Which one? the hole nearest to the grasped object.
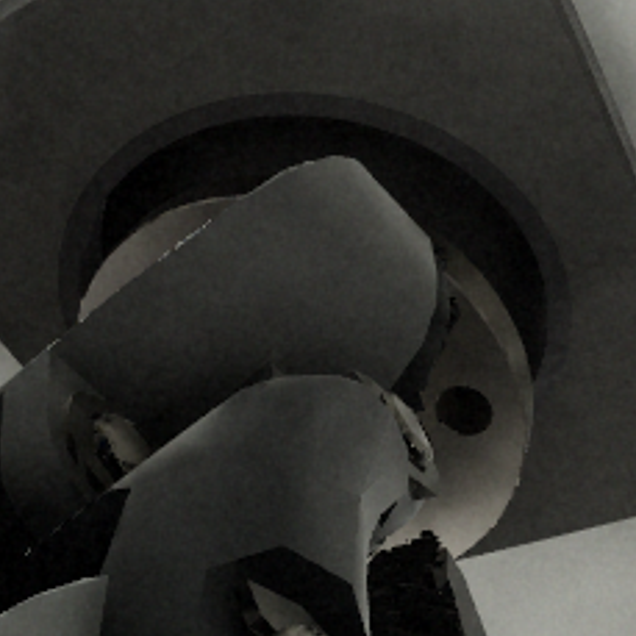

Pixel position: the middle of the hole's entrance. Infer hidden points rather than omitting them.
(308, 325)

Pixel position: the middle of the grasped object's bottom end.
(302, 386)

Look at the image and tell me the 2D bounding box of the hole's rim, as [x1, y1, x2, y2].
[80, 115, 546, 482]

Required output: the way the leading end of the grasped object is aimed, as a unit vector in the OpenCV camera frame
[0.29, -0.58, 0.76]

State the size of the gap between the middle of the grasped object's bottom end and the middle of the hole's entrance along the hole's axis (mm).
10.8 mm

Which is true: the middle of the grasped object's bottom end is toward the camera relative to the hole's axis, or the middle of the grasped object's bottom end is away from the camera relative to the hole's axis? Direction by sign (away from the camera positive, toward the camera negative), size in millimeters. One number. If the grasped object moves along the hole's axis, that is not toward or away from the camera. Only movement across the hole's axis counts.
0.6

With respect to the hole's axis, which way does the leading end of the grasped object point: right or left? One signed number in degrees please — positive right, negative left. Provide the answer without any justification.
10.8

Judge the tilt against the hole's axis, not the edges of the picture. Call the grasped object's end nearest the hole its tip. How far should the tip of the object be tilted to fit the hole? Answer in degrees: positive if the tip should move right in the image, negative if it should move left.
-10.8°

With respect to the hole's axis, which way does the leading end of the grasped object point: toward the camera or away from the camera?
Away

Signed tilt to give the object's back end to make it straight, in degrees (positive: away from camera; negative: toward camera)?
+6.0°
